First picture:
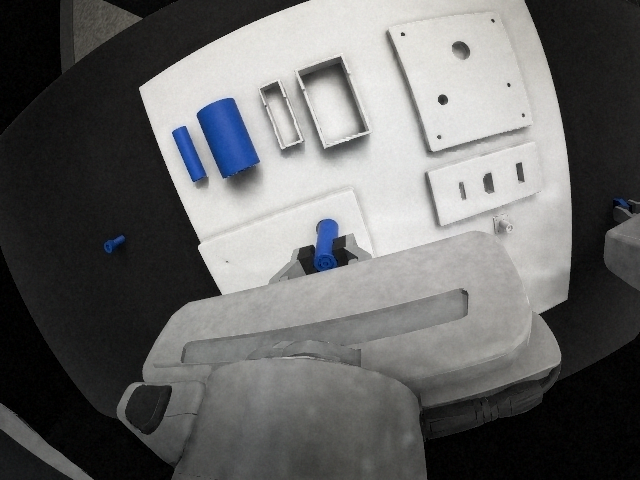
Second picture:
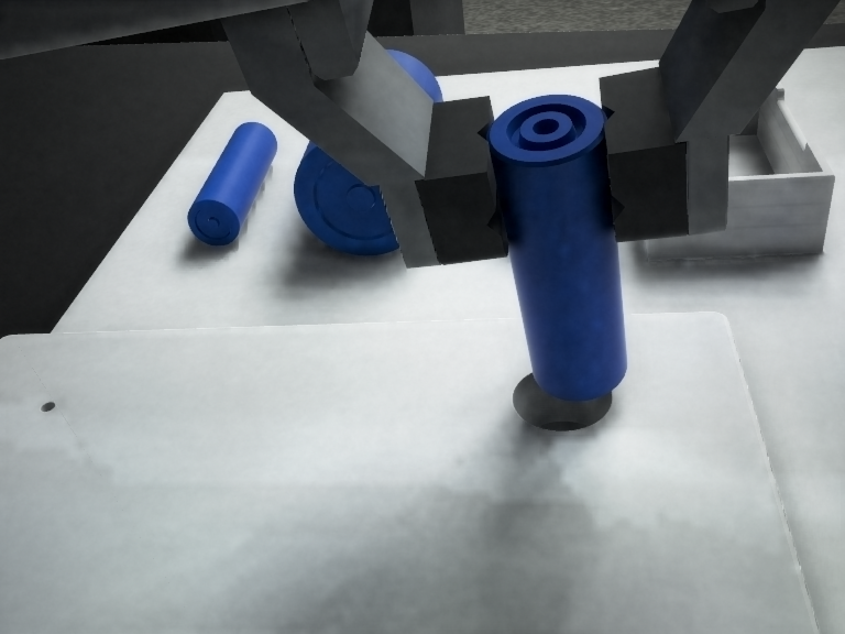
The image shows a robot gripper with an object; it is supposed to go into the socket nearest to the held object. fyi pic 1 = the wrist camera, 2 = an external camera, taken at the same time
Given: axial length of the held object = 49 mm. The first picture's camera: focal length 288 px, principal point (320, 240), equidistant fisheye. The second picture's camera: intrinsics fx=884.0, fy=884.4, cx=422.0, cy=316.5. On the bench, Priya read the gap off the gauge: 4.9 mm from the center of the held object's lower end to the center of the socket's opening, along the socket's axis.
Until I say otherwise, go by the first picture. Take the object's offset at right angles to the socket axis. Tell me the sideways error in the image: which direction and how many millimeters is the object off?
Right, 2.0 mm
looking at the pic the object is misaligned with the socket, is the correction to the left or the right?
to the left
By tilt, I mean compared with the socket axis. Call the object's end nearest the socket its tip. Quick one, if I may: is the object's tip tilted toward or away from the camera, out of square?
Toward
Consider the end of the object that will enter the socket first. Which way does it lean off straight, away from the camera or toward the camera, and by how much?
Toward the camera, 11°
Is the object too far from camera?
No
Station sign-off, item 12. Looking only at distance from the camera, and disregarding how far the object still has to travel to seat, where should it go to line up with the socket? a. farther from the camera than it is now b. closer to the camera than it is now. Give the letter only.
a
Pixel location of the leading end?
(328, 227)
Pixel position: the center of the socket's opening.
(326, 229)
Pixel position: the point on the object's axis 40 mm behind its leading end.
(326, 255)
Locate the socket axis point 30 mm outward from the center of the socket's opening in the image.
(324, 242)
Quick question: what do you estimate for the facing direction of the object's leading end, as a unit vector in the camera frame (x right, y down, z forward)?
[0.07, -0.53, 0.85]
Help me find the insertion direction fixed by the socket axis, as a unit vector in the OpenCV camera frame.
[0.05, -0.35, 0.93]
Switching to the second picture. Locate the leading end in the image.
(579, 365)
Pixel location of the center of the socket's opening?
(561, 396)
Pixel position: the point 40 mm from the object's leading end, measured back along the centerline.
(553, 181)
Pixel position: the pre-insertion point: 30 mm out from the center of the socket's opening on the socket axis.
(557, 249)
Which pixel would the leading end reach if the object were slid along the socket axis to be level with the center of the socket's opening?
(579, 387)
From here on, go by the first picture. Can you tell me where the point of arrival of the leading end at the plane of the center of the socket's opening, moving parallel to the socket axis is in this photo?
(328, 225)
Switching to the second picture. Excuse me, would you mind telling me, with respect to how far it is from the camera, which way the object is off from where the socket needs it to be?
Too far from the camera
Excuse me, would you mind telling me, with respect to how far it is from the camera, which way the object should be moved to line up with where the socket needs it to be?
Nearer the camera
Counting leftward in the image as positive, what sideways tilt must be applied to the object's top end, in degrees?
-5°
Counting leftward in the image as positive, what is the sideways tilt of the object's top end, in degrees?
5°
